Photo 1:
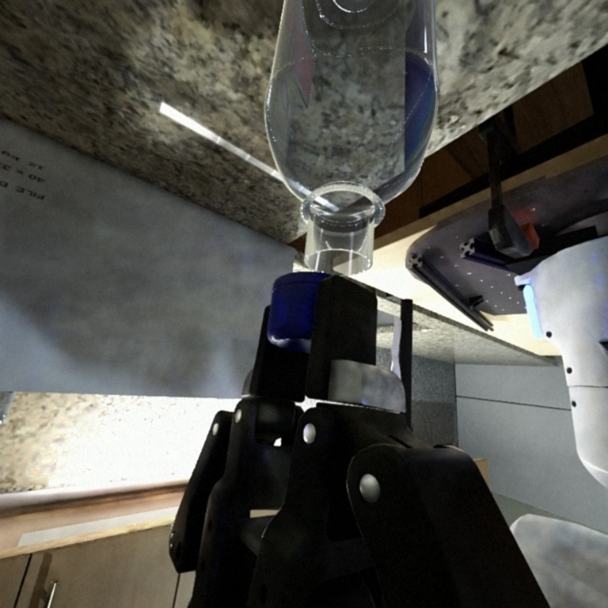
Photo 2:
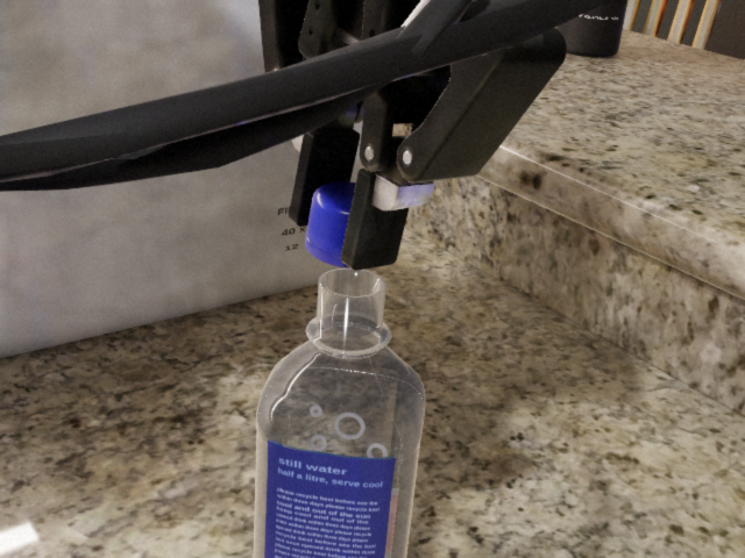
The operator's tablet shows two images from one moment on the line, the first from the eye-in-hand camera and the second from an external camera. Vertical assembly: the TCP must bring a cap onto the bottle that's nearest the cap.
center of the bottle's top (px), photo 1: [337, 263]
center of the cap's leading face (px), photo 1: [312, 289]
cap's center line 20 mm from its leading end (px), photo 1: [308, 340]
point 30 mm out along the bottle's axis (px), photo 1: [331, 344]
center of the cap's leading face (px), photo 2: [345, 249]
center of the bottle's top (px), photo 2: [352, 282]
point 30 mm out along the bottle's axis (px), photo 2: [358, 208]
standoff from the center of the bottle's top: 9.2 mm
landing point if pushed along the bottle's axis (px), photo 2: [343, 271]
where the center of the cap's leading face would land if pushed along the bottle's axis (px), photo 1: [314, 267]
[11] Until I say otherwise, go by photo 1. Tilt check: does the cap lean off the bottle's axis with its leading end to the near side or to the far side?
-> far side
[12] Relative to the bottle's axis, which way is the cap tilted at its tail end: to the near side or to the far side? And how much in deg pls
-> near side, 6°
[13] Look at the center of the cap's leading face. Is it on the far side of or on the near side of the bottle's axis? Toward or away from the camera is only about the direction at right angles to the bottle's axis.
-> far side
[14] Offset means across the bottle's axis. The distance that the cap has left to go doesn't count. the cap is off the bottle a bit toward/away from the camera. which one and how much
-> away, 5.9 mm
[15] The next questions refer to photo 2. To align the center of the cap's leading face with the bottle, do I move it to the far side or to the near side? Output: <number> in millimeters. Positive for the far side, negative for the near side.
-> -9.7
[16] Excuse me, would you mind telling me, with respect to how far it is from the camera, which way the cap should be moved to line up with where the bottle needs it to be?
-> Nearer the camera
